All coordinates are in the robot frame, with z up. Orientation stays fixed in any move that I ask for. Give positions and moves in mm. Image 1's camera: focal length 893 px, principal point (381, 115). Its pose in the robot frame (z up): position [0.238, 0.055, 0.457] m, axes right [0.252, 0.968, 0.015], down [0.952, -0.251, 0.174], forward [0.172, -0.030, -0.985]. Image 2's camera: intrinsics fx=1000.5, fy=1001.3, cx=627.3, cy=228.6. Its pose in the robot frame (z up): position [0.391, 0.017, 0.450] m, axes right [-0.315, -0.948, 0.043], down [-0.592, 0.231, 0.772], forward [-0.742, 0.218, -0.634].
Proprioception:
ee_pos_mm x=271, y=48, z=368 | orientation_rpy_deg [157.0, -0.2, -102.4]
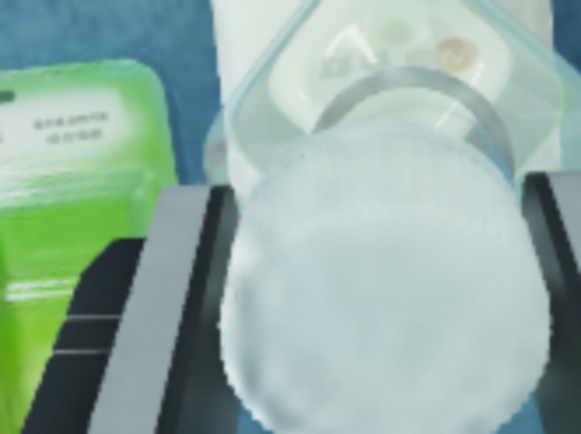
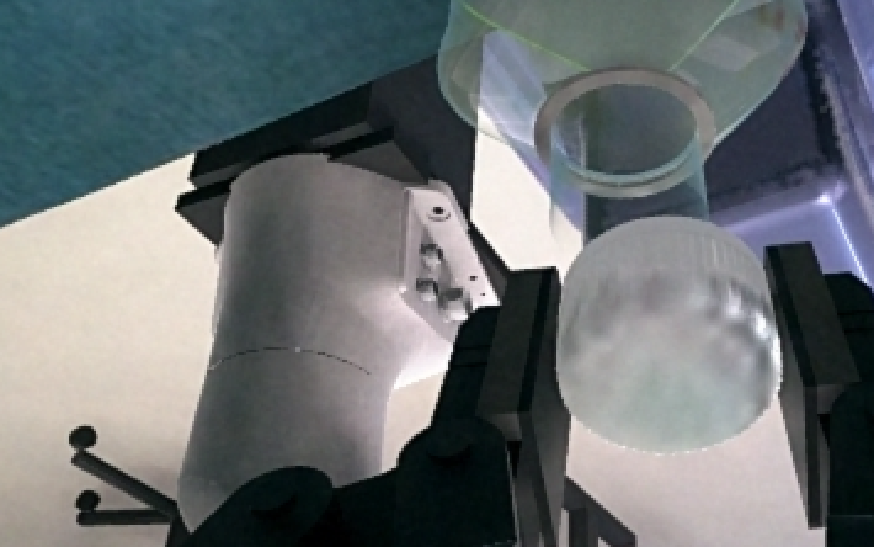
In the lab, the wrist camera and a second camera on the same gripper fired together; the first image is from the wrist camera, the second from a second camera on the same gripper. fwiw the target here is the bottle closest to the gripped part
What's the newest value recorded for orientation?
[157.0, -0.2, -102.4]

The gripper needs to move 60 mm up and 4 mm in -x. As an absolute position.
x=267, y=48, z=428
